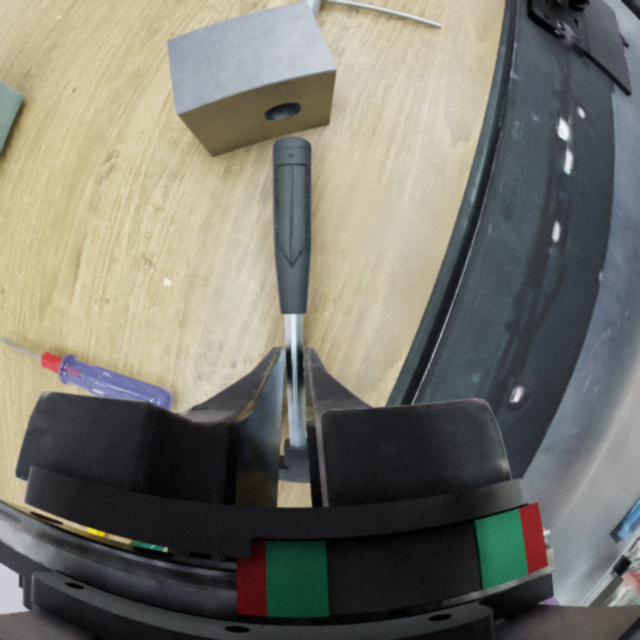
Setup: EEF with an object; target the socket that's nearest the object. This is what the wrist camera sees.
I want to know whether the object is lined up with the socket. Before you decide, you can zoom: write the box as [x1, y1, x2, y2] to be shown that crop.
[160, 70, 380, 290]
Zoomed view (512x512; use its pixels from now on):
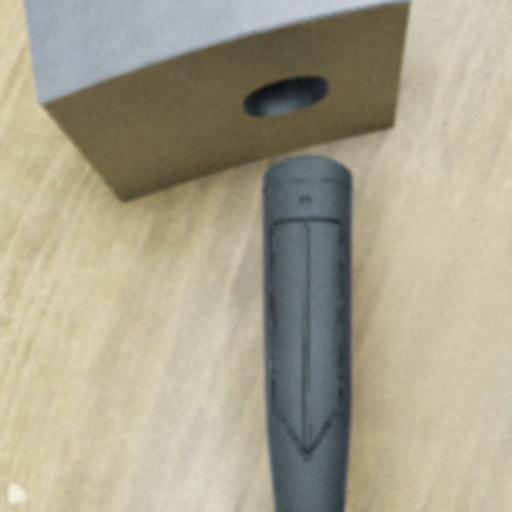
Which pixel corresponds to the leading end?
(307, 168)
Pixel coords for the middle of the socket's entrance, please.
(286, 96)
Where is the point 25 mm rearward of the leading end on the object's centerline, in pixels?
(306, 278)
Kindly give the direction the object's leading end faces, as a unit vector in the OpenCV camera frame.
[-0.01, -1.00, -0.10]
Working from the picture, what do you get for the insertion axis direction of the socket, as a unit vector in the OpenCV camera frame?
[-0.27, -0.96, -0.13]
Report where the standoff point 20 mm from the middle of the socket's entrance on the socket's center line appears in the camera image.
(308, 172)
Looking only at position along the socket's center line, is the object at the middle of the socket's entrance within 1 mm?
no
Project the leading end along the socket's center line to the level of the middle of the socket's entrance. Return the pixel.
(285, 93)
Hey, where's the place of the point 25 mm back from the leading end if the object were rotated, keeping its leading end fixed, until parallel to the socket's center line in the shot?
(339, 274)
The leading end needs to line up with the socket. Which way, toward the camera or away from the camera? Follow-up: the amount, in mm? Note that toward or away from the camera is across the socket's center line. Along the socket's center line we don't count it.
1.8 mm away
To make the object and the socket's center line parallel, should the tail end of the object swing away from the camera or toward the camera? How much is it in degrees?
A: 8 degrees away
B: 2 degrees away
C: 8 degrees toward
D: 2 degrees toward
B
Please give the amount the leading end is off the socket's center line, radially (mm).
1.8
